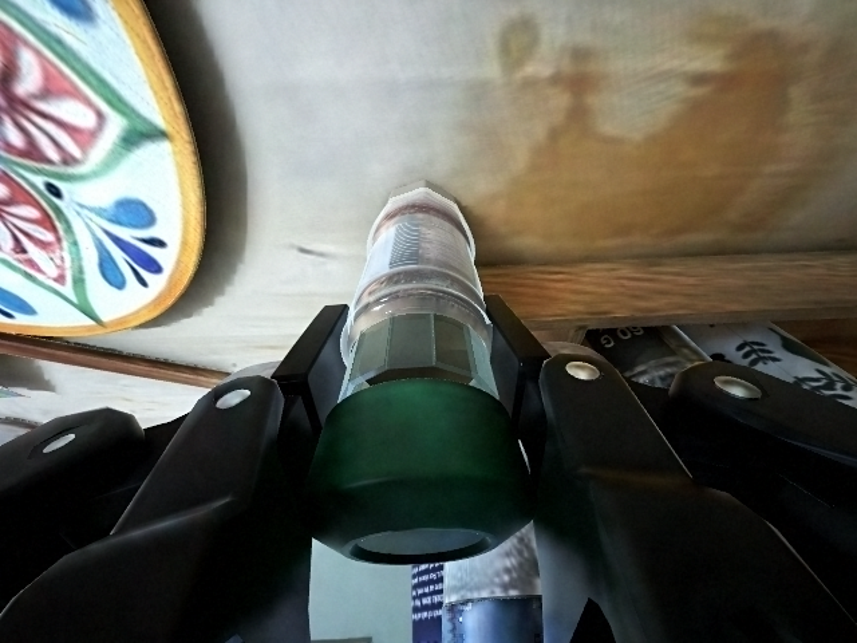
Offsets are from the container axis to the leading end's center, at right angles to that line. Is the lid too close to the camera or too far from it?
Too far

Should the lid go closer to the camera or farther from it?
Closer

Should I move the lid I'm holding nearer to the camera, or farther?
I should move it nearer.
